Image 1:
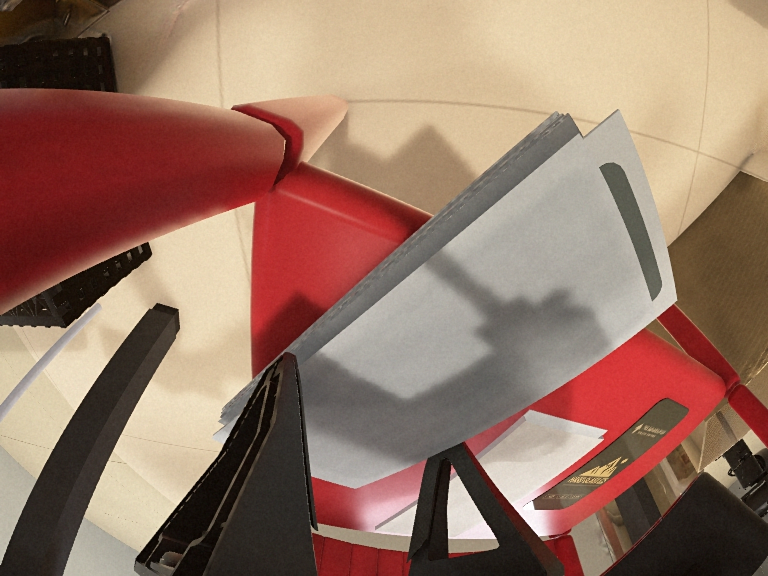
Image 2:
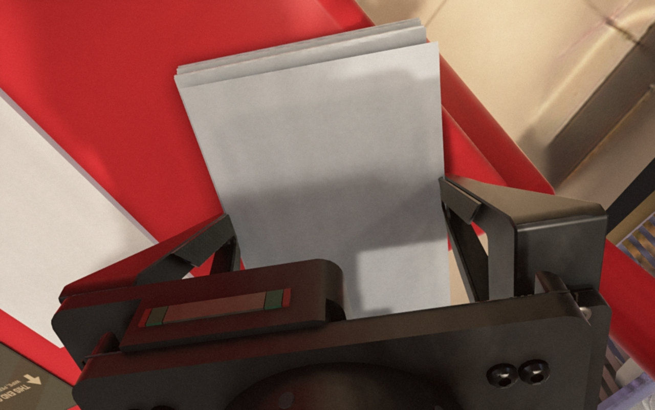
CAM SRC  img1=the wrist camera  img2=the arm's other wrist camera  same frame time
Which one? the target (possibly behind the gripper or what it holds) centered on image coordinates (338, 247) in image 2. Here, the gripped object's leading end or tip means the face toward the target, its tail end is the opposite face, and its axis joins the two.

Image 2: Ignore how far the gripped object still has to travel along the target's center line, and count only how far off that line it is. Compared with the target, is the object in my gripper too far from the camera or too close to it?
It's too far from the camera.
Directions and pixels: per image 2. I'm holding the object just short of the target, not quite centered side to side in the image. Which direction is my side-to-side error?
Rightward.
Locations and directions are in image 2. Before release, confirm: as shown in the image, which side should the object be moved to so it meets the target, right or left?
Left
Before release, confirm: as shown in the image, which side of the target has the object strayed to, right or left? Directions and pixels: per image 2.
Right
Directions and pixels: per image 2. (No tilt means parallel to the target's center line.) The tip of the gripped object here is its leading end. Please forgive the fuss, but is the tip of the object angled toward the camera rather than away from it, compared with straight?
No
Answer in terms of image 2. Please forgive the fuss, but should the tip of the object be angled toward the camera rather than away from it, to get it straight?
Yes
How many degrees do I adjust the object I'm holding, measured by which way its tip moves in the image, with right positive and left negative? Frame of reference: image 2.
-6°
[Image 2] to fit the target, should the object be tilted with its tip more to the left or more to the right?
left
